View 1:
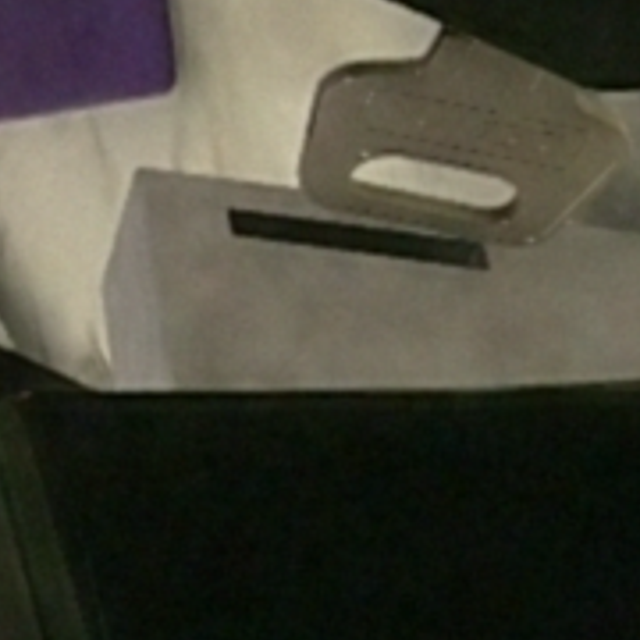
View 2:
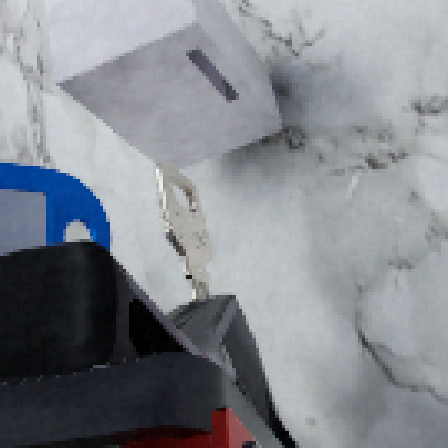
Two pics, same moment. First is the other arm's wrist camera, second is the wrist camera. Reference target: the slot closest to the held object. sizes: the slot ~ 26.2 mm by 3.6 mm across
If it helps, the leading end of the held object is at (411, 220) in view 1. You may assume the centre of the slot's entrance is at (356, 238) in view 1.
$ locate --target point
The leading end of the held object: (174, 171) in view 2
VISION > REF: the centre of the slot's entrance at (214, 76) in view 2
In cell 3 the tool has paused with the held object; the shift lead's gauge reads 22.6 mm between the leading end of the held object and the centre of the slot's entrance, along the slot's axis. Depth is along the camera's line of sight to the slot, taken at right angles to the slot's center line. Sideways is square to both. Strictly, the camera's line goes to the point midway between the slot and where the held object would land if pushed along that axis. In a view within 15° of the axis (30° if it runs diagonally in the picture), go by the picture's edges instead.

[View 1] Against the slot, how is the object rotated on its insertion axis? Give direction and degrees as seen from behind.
Clockwise 3°

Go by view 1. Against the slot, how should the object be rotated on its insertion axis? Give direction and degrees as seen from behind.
Anticlockwise 3°

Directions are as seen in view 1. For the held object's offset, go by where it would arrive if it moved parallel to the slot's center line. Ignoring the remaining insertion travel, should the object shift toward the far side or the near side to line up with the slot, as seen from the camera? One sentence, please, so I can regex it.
It should shift toward the far side.

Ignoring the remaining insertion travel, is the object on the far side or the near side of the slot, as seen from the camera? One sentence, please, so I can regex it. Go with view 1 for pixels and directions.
It is on the near side.

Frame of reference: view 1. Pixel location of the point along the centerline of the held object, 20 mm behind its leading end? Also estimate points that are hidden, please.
(489, 90)

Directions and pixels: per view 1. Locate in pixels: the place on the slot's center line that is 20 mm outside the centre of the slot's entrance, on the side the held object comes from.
(405, 122)

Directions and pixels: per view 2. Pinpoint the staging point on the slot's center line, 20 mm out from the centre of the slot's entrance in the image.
(231, 146)

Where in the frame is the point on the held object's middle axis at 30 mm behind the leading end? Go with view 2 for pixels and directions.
(201, 297)

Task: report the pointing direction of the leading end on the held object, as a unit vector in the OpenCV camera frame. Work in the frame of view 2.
[-0.20, -0.82, 0.53]

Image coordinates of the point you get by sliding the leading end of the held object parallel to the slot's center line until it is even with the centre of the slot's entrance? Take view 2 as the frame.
(159, 90)

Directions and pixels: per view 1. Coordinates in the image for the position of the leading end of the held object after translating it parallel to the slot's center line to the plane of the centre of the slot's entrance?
(352, 352)

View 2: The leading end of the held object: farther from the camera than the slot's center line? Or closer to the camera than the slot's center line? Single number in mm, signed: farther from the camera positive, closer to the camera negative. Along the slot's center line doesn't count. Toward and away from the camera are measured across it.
1.1

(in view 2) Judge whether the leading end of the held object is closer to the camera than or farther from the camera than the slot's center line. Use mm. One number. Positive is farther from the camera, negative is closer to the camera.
1.1
